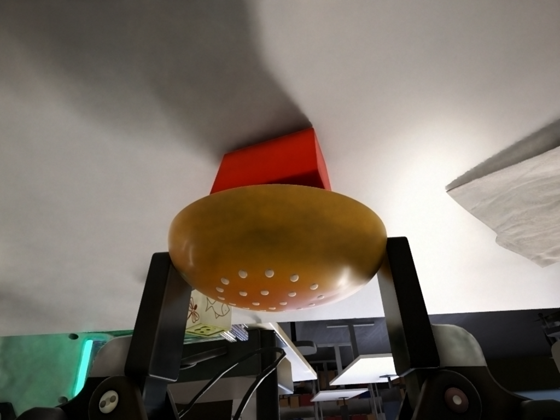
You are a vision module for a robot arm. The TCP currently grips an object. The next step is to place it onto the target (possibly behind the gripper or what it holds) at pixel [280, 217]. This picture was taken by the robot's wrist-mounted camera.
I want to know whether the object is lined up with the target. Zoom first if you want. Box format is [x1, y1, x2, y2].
[120, 50, 430, 360]
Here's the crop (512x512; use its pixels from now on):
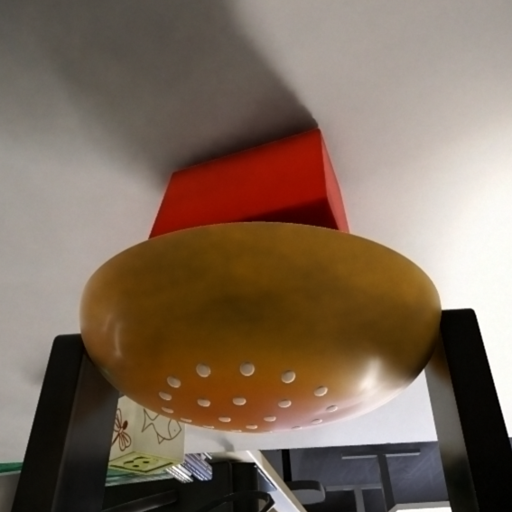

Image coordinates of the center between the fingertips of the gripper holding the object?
(263, 310)

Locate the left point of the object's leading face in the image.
(89, 327)

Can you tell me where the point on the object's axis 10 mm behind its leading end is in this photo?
(260, 370)

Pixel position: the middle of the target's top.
(265, 276)

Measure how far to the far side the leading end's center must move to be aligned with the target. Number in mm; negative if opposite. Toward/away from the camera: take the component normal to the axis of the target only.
0.6

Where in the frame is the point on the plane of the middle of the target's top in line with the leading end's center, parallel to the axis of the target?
(258, 275)

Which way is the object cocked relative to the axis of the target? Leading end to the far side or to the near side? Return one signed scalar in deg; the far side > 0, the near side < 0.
-3

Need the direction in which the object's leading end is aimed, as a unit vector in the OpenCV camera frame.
[0.00, -0.84, 0.54]

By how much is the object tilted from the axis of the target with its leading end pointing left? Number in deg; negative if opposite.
-3

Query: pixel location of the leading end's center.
(260, 325)

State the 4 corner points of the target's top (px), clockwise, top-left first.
(142, 247), (328, 197), (366, 301), (220, 332)

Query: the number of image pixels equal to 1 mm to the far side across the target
2.4

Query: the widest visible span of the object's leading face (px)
357 px

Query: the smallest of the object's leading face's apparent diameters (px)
163 px

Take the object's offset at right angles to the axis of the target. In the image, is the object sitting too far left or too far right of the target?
Left

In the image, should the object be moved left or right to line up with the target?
Right

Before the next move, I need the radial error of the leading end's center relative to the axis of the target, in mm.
1.7 mm
